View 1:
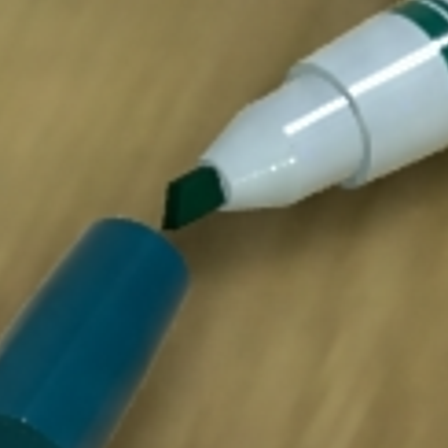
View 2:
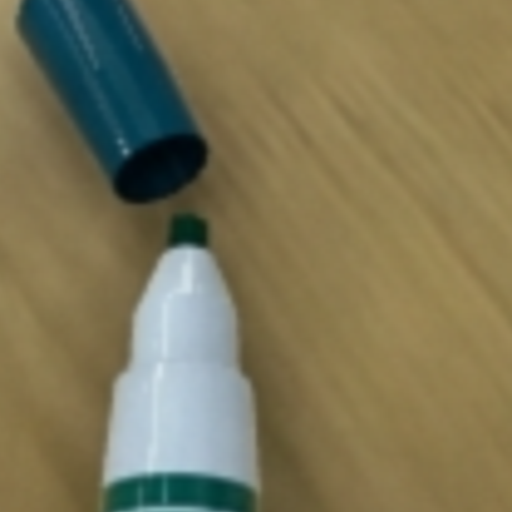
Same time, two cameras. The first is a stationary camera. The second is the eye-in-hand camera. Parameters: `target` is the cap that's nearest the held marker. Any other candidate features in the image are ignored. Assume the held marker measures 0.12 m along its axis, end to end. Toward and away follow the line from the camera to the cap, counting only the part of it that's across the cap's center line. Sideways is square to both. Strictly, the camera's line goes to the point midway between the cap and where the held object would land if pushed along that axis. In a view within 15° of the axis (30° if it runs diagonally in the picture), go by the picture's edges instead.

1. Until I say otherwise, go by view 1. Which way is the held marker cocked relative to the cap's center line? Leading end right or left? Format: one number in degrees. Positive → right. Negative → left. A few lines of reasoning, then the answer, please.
Leading end at (165, 219)
30 mm back along its center line: (364, 114)
If it were straight, that would be at (270, 57)
The difference has a component of 109.0 px right
At about 8.71 px/mm, that's 109.0 / 8.71 = 12.5 mm
Its rear end leans asin(12.5 / 30) = 25° that way, so its leading end points left
Answer: -25

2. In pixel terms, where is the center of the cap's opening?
(134, 266)

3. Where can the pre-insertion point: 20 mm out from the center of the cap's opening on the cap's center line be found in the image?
(206, 156)

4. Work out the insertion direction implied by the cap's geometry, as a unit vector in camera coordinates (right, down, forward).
[-0.42, 0.62, -0.66]

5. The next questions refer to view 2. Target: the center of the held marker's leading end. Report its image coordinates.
(185, 212)

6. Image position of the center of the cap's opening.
(161, 169)

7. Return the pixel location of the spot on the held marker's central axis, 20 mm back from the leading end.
(180, 355)

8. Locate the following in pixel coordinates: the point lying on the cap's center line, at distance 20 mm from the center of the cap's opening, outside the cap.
(227, 291)

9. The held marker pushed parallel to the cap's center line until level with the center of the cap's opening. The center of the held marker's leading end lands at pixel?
(160, 167)

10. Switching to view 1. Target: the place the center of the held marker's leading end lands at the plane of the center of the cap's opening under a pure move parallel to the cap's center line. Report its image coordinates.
(136, 262)

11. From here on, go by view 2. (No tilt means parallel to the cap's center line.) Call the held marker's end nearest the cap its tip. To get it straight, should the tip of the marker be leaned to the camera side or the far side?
Lean it 8° to the camera side.

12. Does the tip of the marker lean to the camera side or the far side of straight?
It leans to the far side, by 8°.
